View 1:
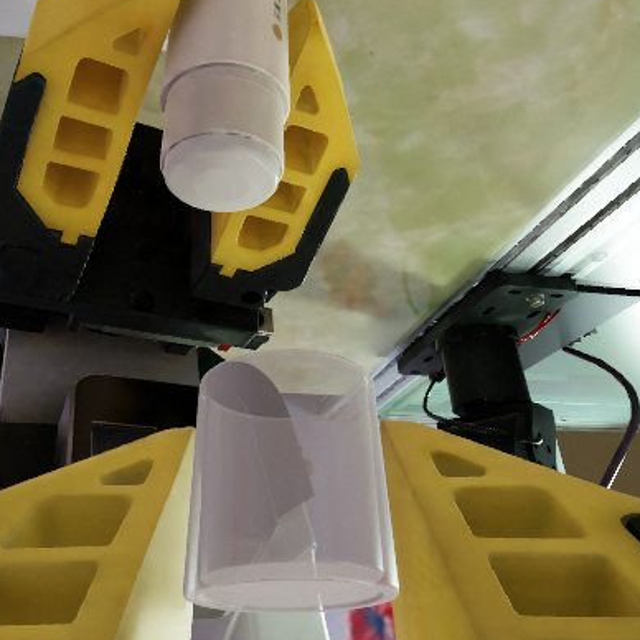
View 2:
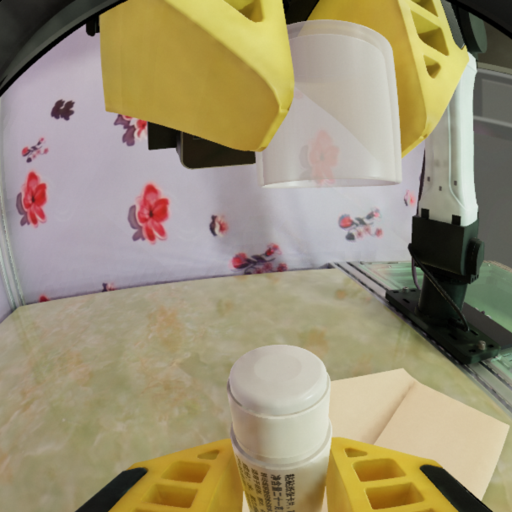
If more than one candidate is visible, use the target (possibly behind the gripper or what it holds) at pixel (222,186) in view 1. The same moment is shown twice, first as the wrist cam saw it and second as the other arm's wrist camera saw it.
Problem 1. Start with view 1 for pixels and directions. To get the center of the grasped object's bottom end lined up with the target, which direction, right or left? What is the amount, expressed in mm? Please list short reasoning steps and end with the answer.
Leading end at (286, 387), target at (222, 186)
Gap along the axis ≈ 35.8 mm
Pushed straight on, it lands at (279, 187)
Its miss has a component of 56.7 px right
Scale that way ≈ 5.6 px/mm
Offset = 56.7 / 5.6 = 10.1 mm
Final answer: 10.1 mm left

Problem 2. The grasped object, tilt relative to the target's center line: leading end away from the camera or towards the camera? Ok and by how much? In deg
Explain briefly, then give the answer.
If it were straight, the grasped object would be seen about 73° from end-on
It's seen about 67° from end-on
Its back end leans 73 - 67 = 6° towards the camera, so its leading end points away from the camera
Final answer: 6° away
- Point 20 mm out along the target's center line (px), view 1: (219, 288)
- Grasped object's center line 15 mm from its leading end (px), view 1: (288, 497)
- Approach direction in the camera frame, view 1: [-0.03, -0.82, 0.57]
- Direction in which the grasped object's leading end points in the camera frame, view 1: [-0.01, -0.76, 0.65]
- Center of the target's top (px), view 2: (278, 366)
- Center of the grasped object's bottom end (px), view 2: (329, 183)
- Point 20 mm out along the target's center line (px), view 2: (276, 273)
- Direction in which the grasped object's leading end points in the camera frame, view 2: [0.06, 0.92, 0.39]
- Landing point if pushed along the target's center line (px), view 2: (321, 355)

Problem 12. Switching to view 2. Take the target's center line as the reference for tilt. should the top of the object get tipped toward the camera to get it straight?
yes
